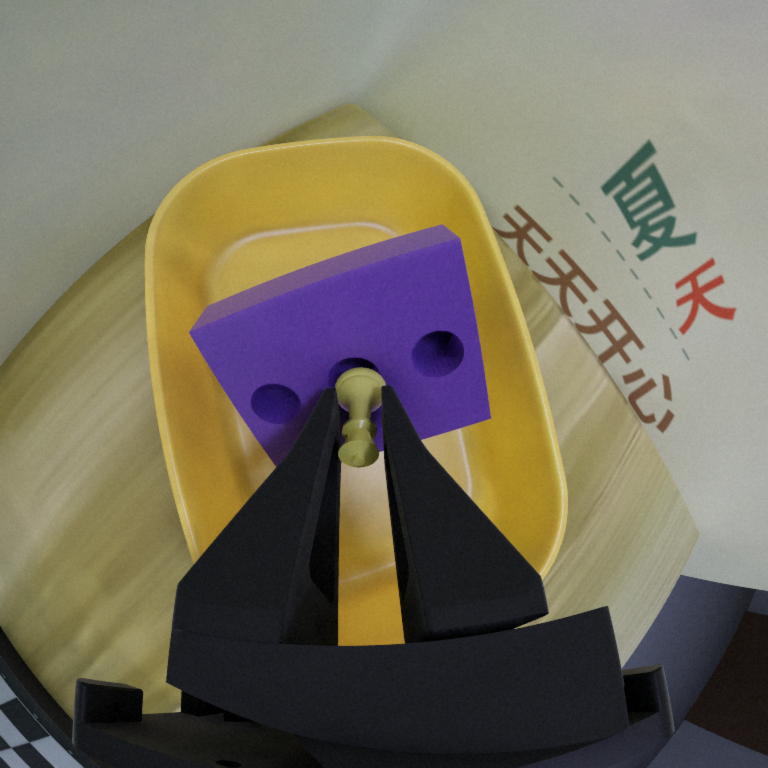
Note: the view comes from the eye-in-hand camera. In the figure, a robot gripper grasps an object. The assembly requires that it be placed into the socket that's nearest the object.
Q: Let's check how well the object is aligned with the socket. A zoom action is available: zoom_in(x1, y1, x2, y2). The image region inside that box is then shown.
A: zoom_in(280, 280, 460, 460)
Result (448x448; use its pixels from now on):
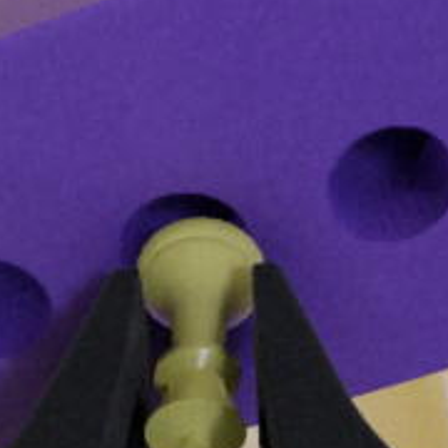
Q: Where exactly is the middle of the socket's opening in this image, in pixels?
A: (184, 250)
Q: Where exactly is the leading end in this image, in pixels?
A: (200, 268)
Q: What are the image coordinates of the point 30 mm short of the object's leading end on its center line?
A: (201, 427)
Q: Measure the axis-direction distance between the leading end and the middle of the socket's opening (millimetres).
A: 1.9 mm
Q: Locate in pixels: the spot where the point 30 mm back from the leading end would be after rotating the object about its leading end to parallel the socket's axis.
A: (217, 424)
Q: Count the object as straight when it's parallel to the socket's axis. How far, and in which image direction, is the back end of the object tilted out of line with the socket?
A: 3.5° to the left
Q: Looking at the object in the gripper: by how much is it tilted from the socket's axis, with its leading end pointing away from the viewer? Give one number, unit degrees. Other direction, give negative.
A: -0.4
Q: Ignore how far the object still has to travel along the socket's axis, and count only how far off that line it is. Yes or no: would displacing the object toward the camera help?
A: Yes
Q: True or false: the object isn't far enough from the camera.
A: False
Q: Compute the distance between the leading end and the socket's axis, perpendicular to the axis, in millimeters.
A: 2.8 mm
